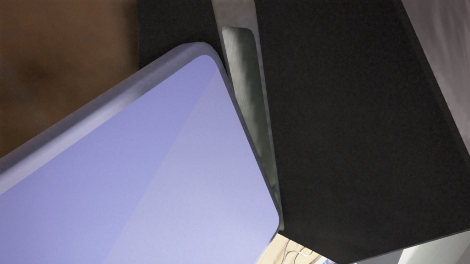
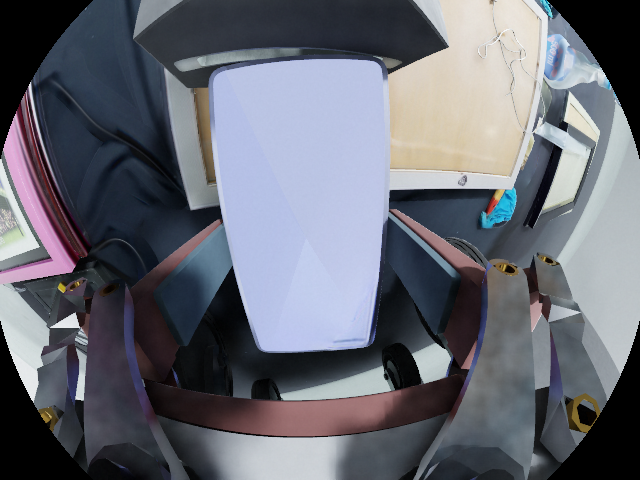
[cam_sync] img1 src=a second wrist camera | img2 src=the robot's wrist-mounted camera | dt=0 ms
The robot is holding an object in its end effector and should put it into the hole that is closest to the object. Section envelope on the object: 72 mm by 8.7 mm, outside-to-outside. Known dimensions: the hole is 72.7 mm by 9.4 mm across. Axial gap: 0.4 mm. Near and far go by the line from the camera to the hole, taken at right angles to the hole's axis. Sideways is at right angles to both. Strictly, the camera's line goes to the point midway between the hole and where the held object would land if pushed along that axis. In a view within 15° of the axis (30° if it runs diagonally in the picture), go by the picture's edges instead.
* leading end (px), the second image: (296, 58)
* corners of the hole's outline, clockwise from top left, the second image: (196, 57), (384, 58), (374, 64), (201, 66)

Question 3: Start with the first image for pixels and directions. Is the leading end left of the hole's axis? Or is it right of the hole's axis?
left

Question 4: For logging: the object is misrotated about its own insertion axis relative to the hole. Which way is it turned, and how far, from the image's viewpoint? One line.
counterclockwise 12 degrees

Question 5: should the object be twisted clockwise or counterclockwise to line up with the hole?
clockwise
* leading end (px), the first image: (246, 143)
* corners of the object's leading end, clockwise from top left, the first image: (194, 43), (216, 40), (285, 217), (267, 210)

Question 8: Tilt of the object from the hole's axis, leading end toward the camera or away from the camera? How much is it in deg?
toward, 1°
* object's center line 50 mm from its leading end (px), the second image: (302, 175)
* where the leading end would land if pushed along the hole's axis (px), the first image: (247, 143)
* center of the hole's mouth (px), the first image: (257, 143)
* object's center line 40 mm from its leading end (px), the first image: (152, 245)

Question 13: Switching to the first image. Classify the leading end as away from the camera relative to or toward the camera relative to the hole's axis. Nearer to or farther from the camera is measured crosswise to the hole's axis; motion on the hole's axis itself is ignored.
away

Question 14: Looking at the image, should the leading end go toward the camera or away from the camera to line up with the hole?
toward
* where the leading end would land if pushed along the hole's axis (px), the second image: (296, 57)

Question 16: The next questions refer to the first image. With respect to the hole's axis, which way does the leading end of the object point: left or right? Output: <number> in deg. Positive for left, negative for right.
-1
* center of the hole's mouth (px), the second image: (294, 53)
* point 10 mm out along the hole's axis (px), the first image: (238, 165)

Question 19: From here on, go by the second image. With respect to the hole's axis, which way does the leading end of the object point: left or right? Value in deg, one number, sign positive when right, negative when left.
0
